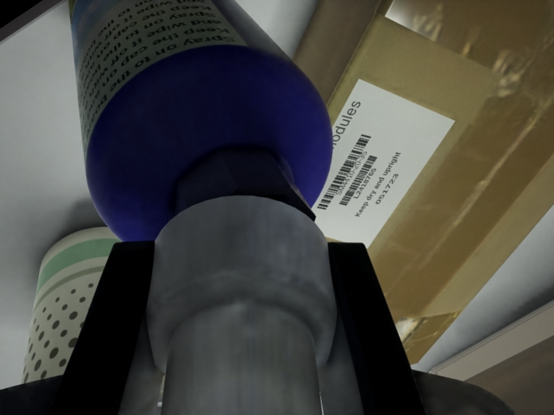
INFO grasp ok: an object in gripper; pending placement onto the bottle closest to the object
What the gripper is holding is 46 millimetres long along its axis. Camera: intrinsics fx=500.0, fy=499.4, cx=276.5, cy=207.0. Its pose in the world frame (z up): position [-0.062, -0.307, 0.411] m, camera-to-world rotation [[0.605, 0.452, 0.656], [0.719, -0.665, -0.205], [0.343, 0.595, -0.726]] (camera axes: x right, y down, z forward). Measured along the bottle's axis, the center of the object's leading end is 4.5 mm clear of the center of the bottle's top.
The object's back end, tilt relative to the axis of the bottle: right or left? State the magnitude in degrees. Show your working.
Leading end at (241, 264)
20 mm back along its center line: (242, 372)
If it were straight, that would be at (285, 365)
The difference has a component of 41.9 px left
At about 7.62 px/mm, that's 41.9 / 7.62 = 5.5 mm
Its back end leans asin(5.5 / 20) = 16° that way, so its leading end points right
So: 16° left

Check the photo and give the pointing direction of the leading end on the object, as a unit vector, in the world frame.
[0.20, 0.21, -0.96]

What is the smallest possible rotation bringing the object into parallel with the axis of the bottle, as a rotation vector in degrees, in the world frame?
[-12, 11, 0]

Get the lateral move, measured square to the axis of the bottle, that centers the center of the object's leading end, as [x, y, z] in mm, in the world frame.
[1.9, 2.8, 0.0]

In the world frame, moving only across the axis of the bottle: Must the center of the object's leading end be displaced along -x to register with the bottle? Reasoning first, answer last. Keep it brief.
Move right ≈ 3.3 mm, along [0.42, 0.91, 0.00]
Move to the far side ≈ 0.6 mm, along [0.91, -0.42, 0.00]
x: 3.3 × 0.42 + 0.6 × 0.91 = 1.9 mm
So: No

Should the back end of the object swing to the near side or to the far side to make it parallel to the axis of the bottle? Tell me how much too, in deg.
5° to the far side

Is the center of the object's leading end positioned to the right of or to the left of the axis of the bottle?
Left

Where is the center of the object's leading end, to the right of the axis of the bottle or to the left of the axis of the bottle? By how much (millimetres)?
3.3 mm left
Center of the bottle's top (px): (253, 240)
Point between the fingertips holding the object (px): (241, 283)
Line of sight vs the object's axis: 45°
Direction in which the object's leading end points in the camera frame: [-0.06, -0.62, 0.78]
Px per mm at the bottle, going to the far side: 4.1
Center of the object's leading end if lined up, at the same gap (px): (261, 258)
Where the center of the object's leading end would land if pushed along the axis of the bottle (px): (234, 246)
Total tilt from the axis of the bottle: 17°
